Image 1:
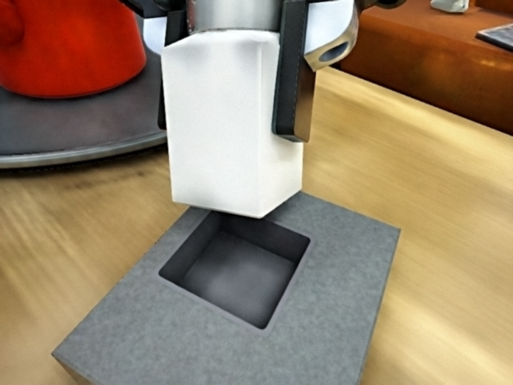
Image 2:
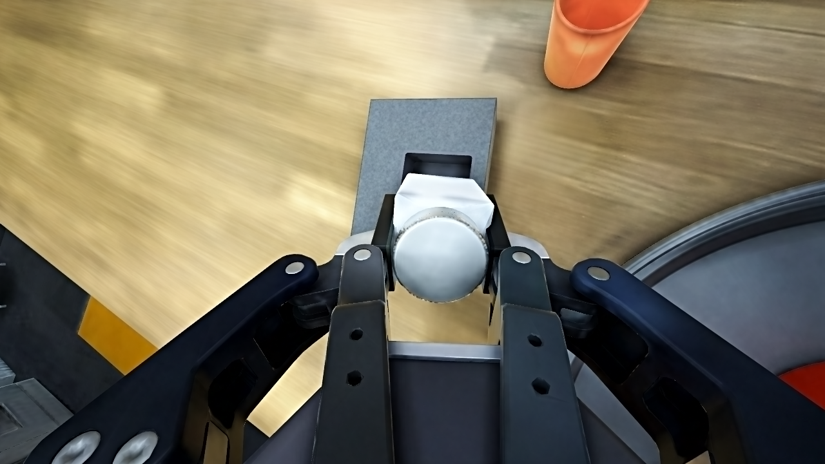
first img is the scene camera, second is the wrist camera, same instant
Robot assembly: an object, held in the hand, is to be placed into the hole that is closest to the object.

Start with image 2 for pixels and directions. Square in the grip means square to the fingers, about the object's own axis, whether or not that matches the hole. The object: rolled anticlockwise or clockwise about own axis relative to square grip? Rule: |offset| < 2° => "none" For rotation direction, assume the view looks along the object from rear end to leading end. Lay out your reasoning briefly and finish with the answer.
Across its leading end, its midline runs from [404, 205] to [469, 211]
Square in the fingers, that would run from [404, 208] to [469, 208]
So it's rolled about 6° clockwise
Final answer: clockwise
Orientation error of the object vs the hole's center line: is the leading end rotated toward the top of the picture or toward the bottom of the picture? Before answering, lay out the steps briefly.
Leading end at [436, 208]
50 mm back along its center line: [438, 245]
If it were straight, that would be at [408, 188]
The difference has a component of 56.2 px toward the bottom of the picture
At about 2.76 px/mm, that's 56.2 / 2.76 = 20.4 mm
Its rear end leans asin(20.4 / 50) = 24° that way, so its leading end points toward the top of the picture
Final answer: up
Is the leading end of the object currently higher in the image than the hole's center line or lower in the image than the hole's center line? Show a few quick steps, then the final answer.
Leading end at [436, 208], hole at [433, 187]
Gap along the axis ≈ 14.3 mm
Pushed straight in, it lands at [441, 211]
Its miss has a component of 24.6 px toward the bottom of the picture
Scale that way ≈ 1.69 px/mm
Offset = 24.6 / 1.69 = 14.6 mm
Final answer: lower
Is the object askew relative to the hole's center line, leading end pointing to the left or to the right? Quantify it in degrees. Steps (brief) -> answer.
Leading end at [436, 208]
50 mm back along its center line: [438, 245]
If it were straight, that would be at [408, 188]
The difference has a component of 26.2 px to the right
At about 2.69 px/mm, that's 26.2 / 2.69 = 9.7 mm
Its rear end leans asin(9.7 / 50) = 11° that way, so its leading end points to the left
Final answer: left, 11°
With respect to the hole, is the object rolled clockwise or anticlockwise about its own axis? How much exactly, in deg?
clockwise, 1°
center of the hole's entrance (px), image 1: [238, 255]
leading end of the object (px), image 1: [240, 196]
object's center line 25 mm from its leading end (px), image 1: [239, 126]
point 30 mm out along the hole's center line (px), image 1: [240, 194]
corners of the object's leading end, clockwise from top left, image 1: [170, 203], [225, 180], [302, 190], [262, 220]
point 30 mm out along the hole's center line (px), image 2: [419, 174]
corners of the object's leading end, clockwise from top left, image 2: [407, 172], [474, 179], [464, 241], [402, 235]
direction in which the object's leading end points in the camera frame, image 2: [0.07, -0.35, 0.93]
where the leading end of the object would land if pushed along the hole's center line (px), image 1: [239, 222]
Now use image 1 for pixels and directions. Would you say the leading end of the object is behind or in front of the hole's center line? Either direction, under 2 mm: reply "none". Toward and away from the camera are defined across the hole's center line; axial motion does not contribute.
behind
